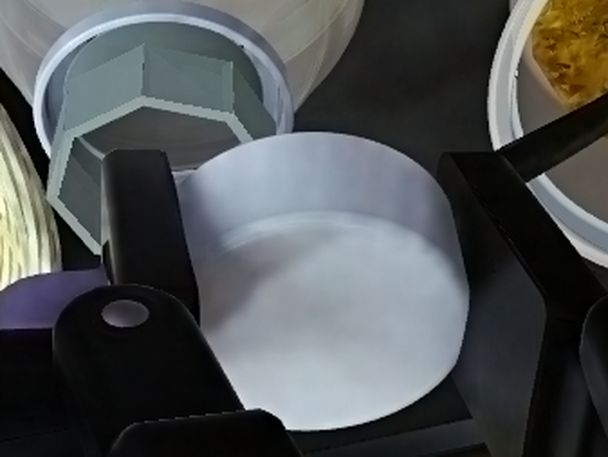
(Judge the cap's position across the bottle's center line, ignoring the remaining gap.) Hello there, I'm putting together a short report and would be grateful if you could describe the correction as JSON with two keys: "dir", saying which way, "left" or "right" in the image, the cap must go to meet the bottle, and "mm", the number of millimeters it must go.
{"dir": "left", "mm": 16.0}
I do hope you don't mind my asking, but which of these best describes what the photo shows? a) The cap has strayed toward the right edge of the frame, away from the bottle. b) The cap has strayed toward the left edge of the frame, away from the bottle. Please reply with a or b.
a
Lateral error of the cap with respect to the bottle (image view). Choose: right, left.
Right
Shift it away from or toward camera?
Away
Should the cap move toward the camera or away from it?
away
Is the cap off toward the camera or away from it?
toward
